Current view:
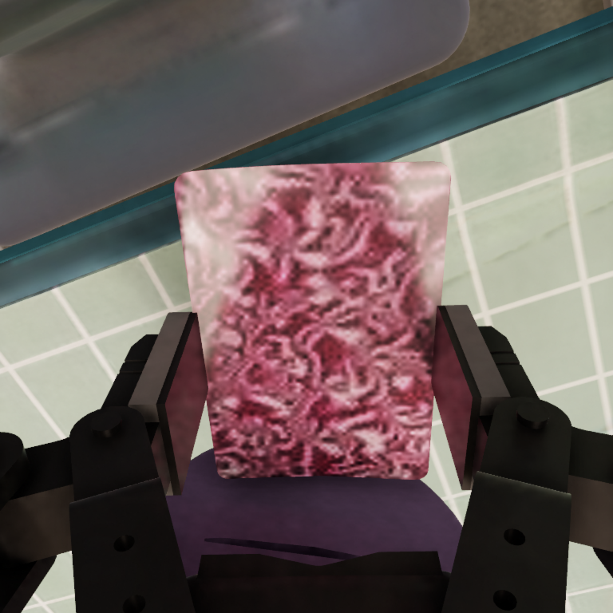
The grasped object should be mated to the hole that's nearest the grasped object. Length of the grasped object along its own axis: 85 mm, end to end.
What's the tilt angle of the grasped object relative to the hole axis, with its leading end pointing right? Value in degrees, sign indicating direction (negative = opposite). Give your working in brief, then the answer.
Leading end at [322, 477]
50 mm back along its center line: [316, 317]
If it were straight, that would be at [360, 320]
The difference has a component of 42.9 px left
At about 4.37 px/mm, that's 42.9 / 4.37 = 9.8 mm
Its back end leans asin(9.8 / 50) = 11° that way, so its leading end points right
Answer: 11
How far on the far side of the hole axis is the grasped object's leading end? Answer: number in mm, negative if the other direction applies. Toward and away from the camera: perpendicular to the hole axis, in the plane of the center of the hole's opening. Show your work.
Leading end at [322, 477], hole at [314, 551]
Gap along the axis ≈ 11.6 mm
Pushed straight in, it lands at [315, 507]
Its miss has a component of 42.1 px away from the camera
Scale that way ≈ 2.97 px/mm
Offset = 42.1 / 2.97 = 14.2 mm
Answer: 14.2
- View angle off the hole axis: 40°
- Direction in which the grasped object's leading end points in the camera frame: [0.04, 0.87, 0.49]
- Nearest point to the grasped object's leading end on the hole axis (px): [322, 520]
